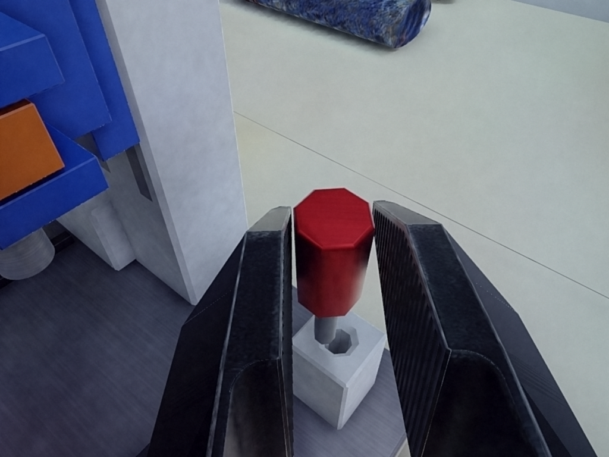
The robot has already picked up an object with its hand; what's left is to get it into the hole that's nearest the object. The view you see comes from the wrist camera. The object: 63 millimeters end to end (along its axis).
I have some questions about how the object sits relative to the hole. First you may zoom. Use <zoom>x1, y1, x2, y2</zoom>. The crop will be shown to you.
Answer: <zoom>270, 280, 410, 420</zoom>
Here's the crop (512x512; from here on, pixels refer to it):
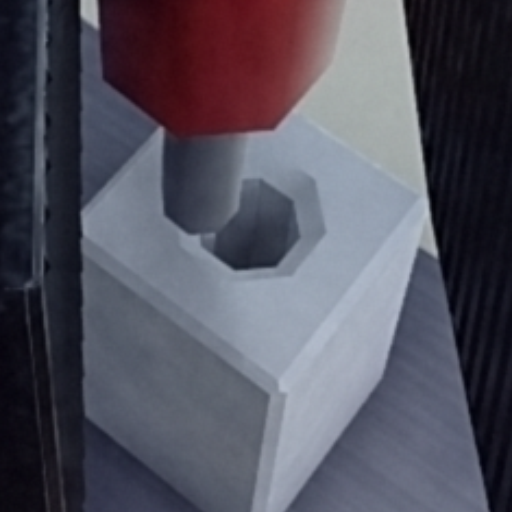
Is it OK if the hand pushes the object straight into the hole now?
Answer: Not yet. Tilt the object's top 8° away from the camera, pivoting on its bottom. Shift the object 4.3 mm right and 5.9 mm away from the camera. Then guide it straight in.
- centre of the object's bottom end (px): (197, 220)
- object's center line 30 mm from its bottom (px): (210, 56)
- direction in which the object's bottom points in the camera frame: [0.01, 0.58, 0.81]
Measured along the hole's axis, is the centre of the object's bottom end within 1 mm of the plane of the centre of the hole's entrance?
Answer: no
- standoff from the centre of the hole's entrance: 7.8 mm
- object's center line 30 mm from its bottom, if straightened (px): (213, 3)
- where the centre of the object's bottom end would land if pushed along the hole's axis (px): (194, 266)
